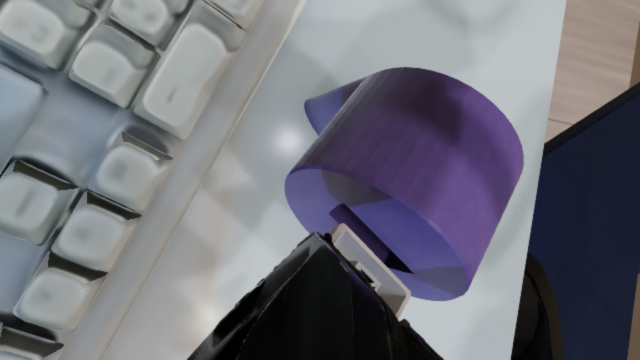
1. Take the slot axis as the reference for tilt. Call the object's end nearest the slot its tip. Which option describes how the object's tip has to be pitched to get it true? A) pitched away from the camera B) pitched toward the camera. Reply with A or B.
B
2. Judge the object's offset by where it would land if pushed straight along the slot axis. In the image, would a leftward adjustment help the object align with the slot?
Yes
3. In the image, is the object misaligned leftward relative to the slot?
No
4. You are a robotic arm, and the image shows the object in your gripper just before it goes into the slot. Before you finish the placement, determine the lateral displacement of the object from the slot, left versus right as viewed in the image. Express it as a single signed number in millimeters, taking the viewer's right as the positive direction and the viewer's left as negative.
+2 mm
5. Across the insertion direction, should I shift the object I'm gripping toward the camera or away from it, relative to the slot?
I should shift it away from the camera.
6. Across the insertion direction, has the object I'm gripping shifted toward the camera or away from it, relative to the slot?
It has shifted toward the camera.
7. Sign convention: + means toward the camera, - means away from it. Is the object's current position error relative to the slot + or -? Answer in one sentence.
The error is +.
